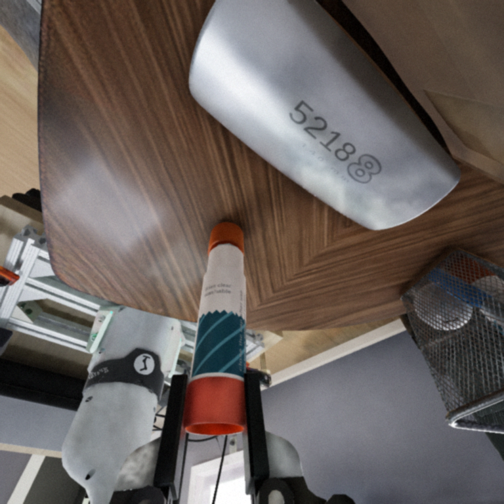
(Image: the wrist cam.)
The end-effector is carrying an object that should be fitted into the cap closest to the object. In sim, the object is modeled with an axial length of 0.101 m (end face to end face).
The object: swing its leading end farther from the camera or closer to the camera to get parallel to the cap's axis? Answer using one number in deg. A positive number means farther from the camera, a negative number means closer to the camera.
8
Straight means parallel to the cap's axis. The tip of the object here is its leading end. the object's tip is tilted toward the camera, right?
yes
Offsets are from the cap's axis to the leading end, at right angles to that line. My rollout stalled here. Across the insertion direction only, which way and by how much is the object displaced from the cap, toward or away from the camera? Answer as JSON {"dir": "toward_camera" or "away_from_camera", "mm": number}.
{"dir": "toward_camera", "mm": 7}
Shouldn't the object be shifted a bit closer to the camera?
No
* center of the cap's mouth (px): (225, 253)
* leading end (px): (226, 253)
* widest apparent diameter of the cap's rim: 33 px
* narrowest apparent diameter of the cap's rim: 25 px
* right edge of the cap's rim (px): (242, 254)
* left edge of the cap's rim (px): (209, 252)
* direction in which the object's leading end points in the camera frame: [-0.02, -0.72, 0.69]
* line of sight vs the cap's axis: 39 deg
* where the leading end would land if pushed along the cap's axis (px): (227, 246)
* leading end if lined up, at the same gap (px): (225, 260)
